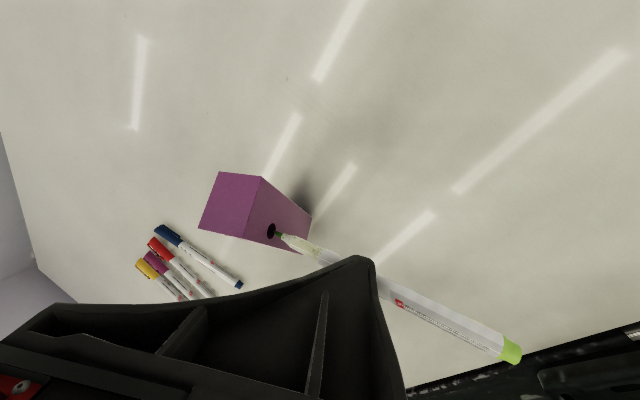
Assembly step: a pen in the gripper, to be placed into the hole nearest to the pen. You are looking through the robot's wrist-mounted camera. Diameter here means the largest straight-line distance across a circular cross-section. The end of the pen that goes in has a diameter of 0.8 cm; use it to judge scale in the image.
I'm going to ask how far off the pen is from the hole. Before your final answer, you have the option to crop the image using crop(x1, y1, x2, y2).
crop(220, 180, 320, 280)
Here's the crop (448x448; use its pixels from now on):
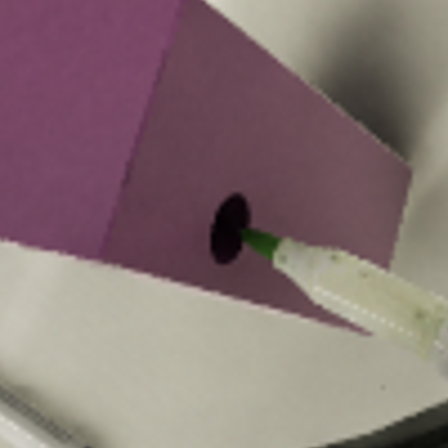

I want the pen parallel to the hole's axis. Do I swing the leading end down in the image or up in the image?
Down

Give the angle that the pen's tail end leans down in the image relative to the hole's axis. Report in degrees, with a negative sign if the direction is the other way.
13

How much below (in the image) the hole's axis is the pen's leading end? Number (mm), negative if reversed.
0.1

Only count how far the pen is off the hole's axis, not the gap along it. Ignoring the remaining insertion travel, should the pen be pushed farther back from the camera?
No.

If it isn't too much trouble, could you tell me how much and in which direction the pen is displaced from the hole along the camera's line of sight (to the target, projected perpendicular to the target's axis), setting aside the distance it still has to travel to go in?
2.4 mm away from the camera

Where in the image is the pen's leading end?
[241, 232]

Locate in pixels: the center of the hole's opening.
[230, 229]

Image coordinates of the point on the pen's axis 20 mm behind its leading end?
[355, 290]

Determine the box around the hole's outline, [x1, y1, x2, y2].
[210, 193, 249, 265]

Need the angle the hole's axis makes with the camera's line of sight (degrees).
61

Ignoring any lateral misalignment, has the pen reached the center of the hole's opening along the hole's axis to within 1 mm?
Yes

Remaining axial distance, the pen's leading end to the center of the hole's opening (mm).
0.6 mm

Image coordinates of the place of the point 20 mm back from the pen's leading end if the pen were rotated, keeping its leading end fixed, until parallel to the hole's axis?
[365, 257]

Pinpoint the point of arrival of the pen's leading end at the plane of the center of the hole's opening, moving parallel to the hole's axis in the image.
[238, 231]
